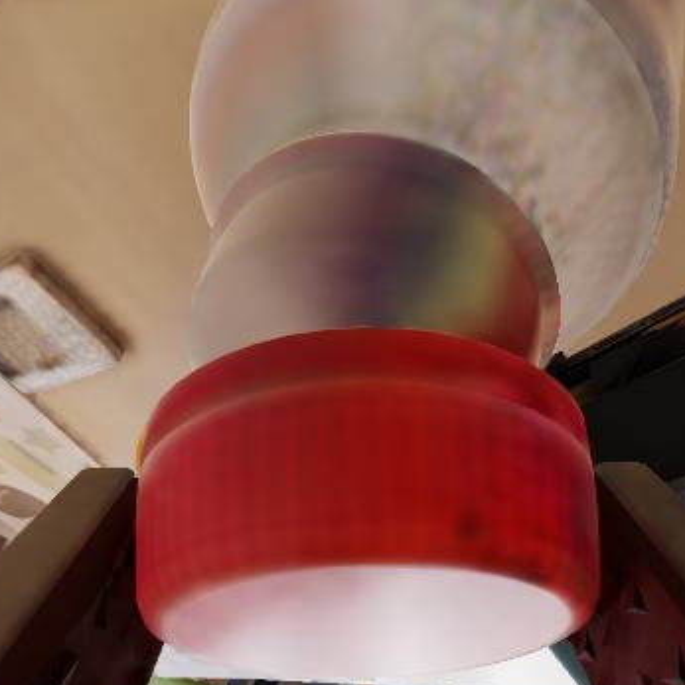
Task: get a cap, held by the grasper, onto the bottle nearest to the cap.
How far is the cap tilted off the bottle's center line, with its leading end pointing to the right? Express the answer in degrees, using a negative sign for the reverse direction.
-16

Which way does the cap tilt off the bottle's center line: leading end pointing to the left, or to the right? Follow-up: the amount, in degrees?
16 degrees left

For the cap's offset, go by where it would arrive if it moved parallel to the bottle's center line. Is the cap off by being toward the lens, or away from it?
Toward the lens, 0.9 mm.

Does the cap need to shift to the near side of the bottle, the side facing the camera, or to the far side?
far

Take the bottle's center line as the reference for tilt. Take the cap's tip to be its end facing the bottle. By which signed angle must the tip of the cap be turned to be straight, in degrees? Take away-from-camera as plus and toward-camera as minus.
+5°

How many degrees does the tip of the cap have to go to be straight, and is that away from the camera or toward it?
5°, away from the camera

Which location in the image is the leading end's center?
[366, 461]

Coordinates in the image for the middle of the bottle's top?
[351, 391]

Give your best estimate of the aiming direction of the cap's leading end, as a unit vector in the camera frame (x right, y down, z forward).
[-0.03, -0.91, 0.41]

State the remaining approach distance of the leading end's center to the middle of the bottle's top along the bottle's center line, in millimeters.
8.4 mm

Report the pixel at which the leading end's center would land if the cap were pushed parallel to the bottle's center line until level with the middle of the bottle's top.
[386, 397]

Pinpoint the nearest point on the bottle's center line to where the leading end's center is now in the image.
[329, 454]
